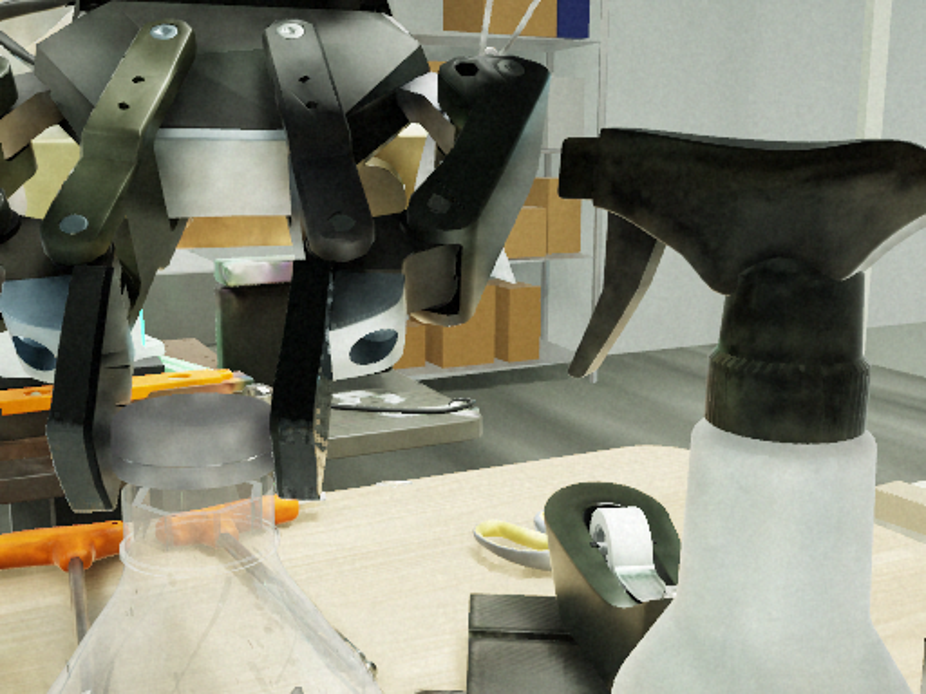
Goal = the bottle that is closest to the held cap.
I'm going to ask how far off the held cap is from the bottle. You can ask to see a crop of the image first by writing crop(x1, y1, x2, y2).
crop(20, 300, 270, 550)
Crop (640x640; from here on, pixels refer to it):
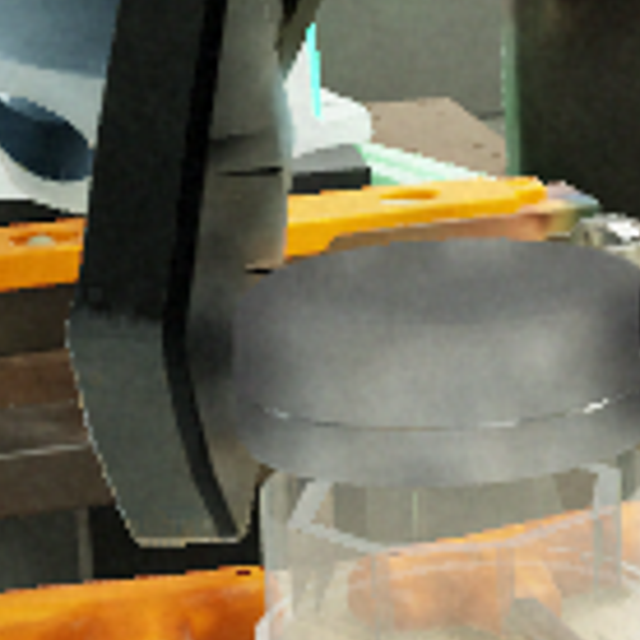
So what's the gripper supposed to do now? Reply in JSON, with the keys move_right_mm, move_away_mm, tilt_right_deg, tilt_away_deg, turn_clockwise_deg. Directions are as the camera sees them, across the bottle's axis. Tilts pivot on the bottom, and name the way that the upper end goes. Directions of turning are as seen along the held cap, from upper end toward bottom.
{"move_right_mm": 0.0, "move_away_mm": -1.5, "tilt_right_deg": -1, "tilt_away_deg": -1, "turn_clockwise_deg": 0}
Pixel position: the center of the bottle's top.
(458,496)
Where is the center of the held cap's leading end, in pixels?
(455,424)
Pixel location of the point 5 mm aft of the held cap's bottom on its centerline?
(453,348)
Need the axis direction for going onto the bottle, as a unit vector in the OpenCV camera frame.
[0.00, 0.98, 0.19]
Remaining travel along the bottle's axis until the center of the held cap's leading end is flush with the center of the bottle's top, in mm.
4 mm
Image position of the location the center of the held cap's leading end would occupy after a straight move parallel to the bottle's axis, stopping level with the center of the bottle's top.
(458,488)
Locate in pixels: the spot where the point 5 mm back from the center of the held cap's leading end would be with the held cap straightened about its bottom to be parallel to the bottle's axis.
(451,348)
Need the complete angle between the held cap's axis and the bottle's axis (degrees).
1 deg
